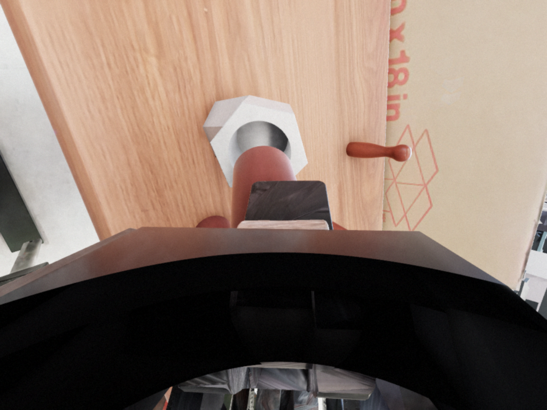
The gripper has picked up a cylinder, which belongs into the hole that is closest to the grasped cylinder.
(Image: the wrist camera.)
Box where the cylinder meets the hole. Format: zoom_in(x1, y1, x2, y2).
zoom_in(190, 80, 350, 240)
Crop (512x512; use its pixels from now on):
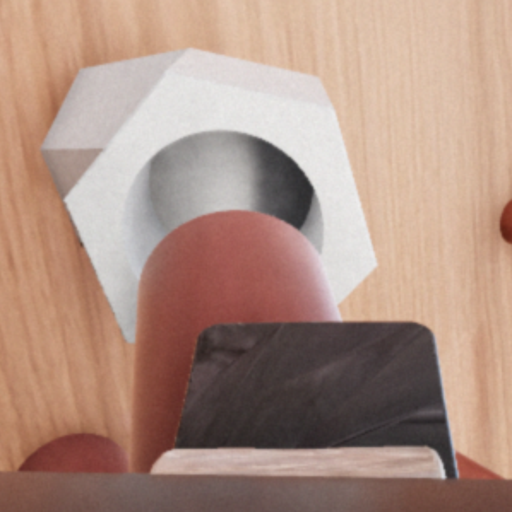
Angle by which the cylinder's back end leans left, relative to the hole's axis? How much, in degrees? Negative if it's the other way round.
-7
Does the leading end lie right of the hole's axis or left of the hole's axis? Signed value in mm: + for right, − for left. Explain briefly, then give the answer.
Leading end at [233, 297], hole at [223, 234]
Gap along the axis ≈ 20.3 mm
Pushed straight in, it lands at [238, 254]
Its miss has a component of 18.0 px right
Scale that way ≈ 6.16 px/mm
Offset = 18.0 / 6.16 = 2.9 mm
=> 2.9
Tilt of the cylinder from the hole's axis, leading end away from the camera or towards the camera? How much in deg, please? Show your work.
If it were straight, the cylinder would be seen about 20° from end-on
It's seen about 30° from end-on
Its back end leans 30 - 20 = 10° away from the camera, so its leading end points towards the camera
=> 10° towards
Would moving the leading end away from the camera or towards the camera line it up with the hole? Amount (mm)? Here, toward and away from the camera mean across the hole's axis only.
2.9 mm towards
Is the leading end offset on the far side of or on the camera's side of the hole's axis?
far side
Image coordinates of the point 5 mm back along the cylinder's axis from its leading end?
[236, 315]
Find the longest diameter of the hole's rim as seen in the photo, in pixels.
203
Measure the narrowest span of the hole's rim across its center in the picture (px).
195
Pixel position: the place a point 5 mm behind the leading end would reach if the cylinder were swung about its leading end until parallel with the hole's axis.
[232, 309]
